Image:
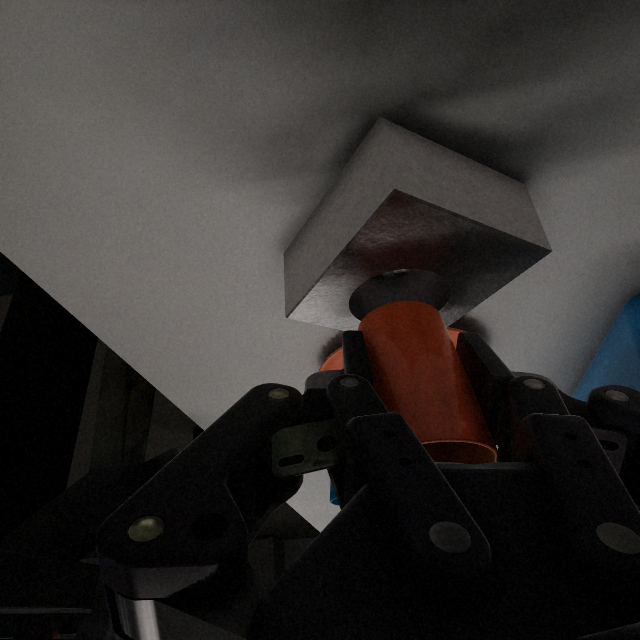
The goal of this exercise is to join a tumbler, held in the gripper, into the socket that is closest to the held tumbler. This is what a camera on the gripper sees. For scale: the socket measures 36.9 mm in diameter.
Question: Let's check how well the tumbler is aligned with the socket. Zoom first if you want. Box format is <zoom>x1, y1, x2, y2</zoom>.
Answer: <zoom>230, 230, 550, 550</zoom>
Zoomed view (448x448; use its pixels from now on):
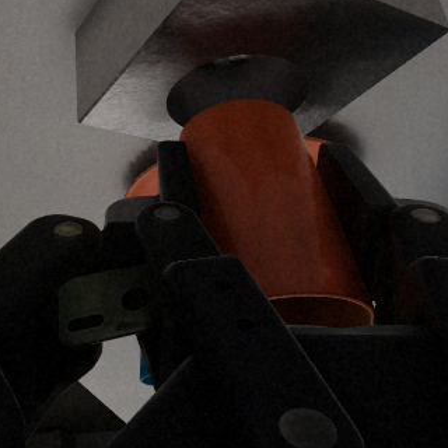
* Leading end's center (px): [236, 135]
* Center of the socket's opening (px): [237, 98]
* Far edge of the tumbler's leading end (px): [242, 167]
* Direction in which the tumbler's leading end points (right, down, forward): [-0.06, -0.79, 0.61]
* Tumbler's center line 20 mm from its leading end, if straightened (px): [249, 205]
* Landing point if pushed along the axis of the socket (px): [231, 106]

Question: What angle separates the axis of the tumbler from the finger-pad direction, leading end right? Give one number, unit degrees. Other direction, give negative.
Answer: -3

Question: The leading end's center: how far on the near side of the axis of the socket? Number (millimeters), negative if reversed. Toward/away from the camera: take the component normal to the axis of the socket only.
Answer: -3.2

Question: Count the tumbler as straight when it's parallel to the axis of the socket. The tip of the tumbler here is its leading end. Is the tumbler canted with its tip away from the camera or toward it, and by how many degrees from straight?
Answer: Tip away from the camera, 6°

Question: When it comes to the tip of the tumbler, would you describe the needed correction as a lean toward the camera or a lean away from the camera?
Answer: Toward
